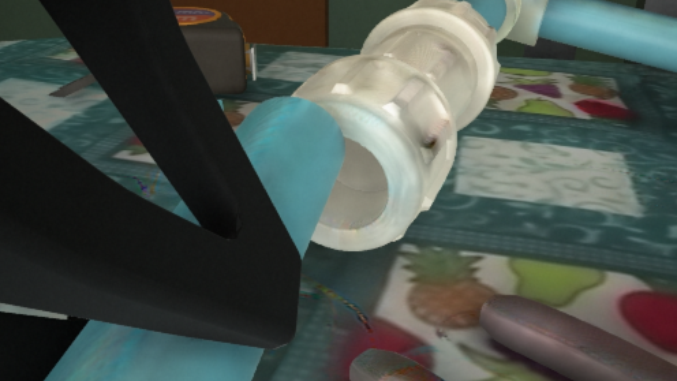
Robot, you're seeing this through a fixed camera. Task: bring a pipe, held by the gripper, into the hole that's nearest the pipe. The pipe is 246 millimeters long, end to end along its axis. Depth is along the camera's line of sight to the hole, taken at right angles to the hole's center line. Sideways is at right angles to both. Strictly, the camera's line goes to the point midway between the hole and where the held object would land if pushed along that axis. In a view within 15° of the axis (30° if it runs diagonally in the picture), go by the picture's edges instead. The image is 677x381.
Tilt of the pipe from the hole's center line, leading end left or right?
left
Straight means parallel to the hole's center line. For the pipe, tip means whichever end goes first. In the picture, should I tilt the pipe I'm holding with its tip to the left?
No
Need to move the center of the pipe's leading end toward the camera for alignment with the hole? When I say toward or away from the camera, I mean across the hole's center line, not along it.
no
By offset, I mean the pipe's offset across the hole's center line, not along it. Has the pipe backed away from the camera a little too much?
No
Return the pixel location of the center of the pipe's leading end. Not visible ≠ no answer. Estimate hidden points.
(294, 143)
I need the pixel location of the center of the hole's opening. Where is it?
(336, 184)
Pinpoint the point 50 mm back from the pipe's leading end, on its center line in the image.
(200, 304)
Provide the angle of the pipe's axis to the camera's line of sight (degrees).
31 deg
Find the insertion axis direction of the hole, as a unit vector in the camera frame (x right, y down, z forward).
[0.34, -0.49, 0.80]
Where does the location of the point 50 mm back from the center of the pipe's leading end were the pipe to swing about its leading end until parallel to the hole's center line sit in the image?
(147, 283)
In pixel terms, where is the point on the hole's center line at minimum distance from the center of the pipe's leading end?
(328, 193)
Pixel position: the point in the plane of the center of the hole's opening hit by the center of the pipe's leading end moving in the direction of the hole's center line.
(302, 135)
